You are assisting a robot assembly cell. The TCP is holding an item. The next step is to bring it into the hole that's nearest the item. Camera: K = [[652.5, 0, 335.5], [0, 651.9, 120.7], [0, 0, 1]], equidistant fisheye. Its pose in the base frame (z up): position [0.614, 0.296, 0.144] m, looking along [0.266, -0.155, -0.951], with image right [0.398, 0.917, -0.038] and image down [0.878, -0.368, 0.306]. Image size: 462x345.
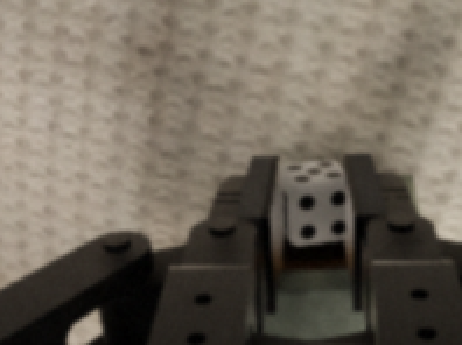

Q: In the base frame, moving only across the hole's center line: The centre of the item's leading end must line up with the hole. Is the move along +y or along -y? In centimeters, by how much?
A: 0.0 cm

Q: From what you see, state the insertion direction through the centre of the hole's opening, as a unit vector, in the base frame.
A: [0.95, -0.32, 0.00]

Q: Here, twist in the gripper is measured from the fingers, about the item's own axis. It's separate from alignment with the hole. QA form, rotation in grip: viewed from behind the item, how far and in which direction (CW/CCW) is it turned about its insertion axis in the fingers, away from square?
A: 14° CCW

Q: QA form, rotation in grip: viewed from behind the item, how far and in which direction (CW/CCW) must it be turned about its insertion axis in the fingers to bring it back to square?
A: 14° CW

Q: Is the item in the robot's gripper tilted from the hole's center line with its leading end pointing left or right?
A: Left

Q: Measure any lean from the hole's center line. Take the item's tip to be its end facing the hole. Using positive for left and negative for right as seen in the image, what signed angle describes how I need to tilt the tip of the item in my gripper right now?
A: -4°

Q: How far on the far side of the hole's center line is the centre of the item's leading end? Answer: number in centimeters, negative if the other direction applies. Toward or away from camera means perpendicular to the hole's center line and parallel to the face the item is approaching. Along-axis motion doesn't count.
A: 0.0

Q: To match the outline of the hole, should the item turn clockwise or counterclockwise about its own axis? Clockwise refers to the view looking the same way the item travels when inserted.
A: Clockwise

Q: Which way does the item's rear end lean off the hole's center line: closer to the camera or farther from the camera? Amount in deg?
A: 0°

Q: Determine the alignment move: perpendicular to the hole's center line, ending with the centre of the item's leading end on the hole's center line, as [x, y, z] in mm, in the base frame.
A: [-0.1, -0.4, 0.5]

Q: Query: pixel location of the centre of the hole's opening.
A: (315, 247)

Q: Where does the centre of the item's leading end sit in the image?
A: (315, 231)

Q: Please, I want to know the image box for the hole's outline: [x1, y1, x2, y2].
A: [270, 226, 355, 268]

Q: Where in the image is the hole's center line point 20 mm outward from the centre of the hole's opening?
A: (307, 172)

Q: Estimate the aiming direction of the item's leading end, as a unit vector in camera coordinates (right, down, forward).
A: [0.01, 0.95, 0.30]

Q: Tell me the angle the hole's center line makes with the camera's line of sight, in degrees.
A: 62°

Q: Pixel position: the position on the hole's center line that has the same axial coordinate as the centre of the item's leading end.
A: (313, 232)

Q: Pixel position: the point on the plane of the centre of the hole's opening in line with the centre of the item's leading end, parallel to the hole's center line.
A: (317, 246)

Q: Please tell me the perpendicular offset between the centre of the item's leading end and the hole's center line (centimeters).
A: 0.1 cm
